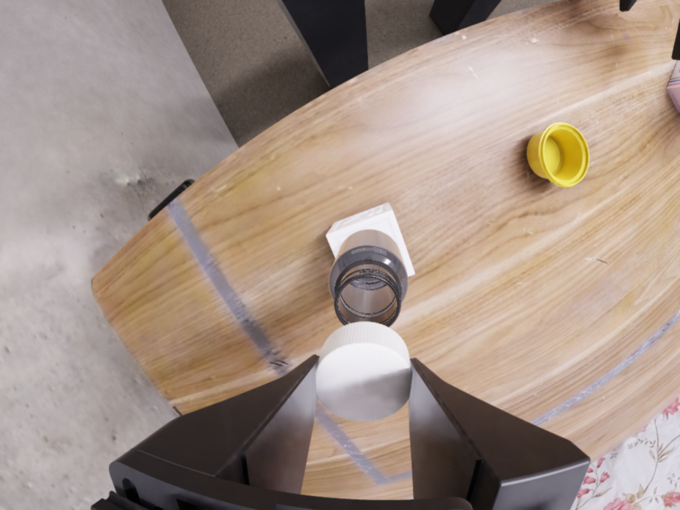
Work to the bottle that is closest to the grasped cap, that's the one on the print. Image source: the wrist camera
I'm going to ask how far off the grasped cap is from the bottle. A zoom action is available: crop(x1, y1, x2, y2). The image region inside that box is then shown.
crop(280, 250, 480, 450)
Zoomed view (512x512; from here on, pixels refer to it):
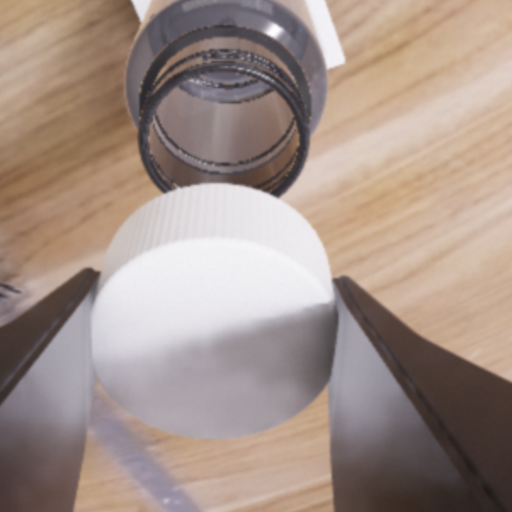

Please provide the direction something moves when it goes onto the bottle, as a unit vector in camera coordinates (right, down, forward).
[0.10, -0.28, 0.96]

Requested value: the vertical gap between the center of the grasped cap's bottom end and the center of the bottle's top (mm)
29.4 mm

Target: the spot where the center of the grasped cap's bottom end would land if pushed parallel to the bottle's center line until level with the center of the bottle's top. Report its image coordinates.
(220, 197)

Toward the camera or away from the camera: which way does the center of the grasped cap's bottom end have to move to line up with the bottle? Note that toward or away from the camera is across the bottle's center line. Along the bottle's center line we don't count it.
Toward

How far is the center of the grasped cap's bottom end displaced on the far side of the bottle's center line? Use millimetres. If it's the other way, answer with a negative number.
11.7

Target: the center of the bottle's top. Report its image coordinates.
(223, 144)

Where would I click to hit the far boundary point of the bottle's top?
(219, 218)

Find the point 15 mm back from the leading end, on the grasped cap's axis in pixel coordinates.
(213, 336)

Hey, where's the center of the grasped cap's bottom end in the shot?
(215, 284)

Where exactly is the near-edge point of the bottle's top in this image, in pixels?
(227, 62)

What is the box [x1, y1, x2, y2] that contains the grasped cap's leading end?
[103, 183, 329, 371]

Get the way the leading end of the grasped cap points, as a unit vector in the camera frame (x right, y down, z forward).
[0.10, -0.20, 0.97]

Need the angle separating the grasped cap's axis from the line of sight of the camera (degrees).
32°

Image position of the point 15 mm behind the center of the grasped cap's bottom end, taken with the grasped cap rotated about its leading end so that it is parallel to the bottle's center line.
(212, 342)

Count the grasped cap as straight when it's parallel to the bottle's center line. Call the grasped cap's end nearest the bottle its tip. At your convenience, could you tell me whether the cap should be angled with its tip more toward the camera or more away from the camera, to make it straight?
Toward

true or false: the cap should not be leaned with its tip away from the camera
true
